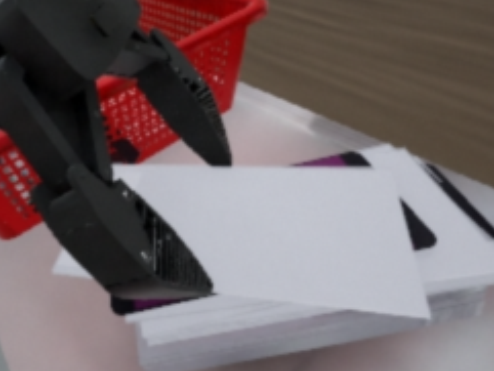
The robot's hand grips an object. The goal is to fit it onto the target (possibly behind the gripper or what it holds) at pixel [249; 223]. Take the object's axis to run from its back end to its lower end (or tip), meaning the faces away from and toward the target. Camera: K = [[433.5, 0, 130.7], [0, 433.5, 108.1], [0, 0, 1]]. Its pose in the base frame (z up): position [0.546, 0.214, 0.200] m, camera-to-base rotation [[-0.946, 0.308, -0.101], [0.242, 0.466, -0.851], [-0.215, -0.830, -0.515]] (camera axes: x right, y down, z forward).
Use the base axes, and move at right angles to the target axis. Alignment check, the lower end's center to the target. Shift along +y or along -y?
+y
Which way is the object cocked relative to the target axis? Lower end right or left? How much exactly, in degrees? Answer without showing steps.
1° right
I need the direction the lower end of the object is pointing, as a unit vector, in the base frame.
[-0.02, 0.00, -1.00]
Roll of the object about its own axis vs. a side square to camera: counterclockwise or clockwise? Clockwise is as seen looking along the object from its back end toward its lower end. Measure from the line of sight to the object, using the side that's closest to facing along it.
Clockwise
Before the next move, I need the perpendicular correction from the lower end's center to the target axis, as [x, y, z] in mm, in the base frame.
[-13.1, 4.7, 0.0]
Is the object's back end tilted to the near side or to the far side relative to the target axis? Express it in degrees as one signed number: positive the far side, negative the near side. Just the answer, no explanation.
-1
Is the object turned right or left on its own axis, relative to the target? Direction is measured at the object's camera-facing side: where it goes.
Left
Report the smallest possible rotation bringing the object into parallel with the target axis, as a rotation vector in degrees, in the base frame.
[0, -1, 0]
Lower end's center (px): x=223, y=221
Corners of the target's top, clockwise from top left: x=104, y=207, x=357, y=149, x=444, y=243, x=110, y=317
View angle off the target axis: 42°
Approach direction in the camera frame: [0.22, 0.83, 0.52]
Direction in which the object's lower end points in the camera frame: [0.23, 0.82, 0.52]
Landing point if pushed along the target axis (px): x=223, y=225
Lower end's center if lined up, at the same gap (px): x=249, y=219
